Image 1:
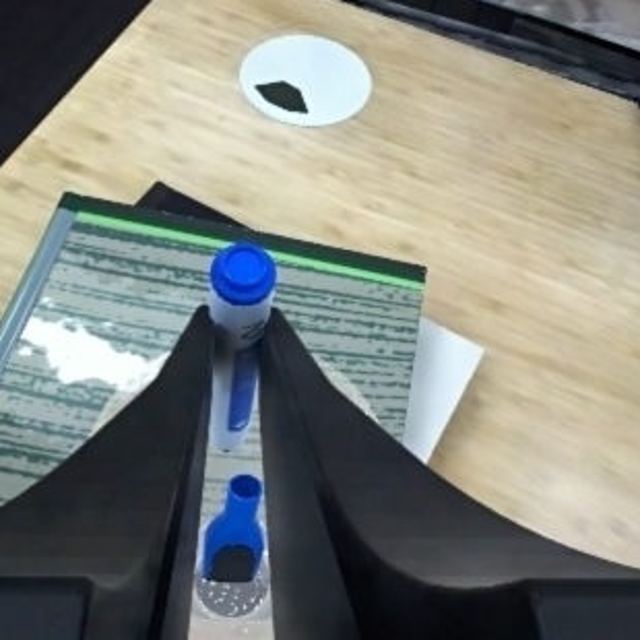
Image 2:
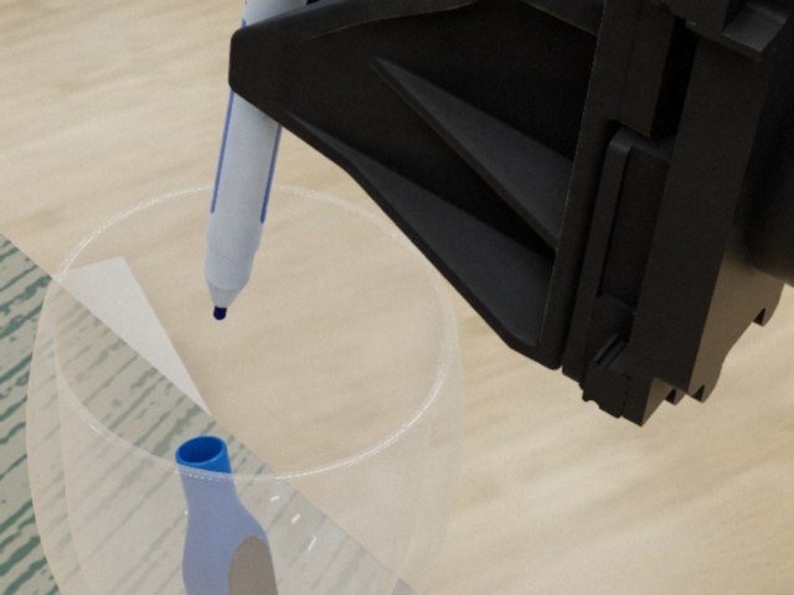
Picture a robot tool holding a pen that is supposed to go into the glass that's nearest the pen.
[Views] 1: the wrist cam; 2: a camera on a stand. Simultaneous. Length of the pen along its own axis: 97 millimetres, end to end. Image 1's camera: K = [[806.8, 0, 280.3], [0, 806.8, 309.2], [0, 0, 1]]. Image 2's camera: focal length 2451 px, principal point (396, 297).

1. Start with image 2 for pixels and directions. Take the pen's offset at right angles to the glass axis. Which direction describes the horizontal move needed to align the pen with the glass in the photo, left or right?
Right
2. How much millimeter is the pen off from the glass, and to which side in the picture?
6.0 mm to the left
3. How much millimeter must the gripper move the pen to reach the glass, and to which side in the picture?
6.0 mm to the right
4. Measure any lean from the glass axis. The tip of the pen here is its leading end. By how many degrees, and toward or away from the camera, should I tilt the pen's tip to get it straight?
2.5 degrees, toward the camera.
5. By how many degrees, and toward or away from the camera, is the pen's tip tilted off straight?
2.5 degrees, away from the camera.
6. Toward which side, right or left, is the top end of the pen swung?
right
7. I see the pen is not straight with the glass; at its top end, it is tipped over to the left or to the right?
It is tipped to the right.
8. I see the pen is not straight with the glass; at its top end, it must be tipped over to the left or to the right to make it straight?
It must be tipped to the left.
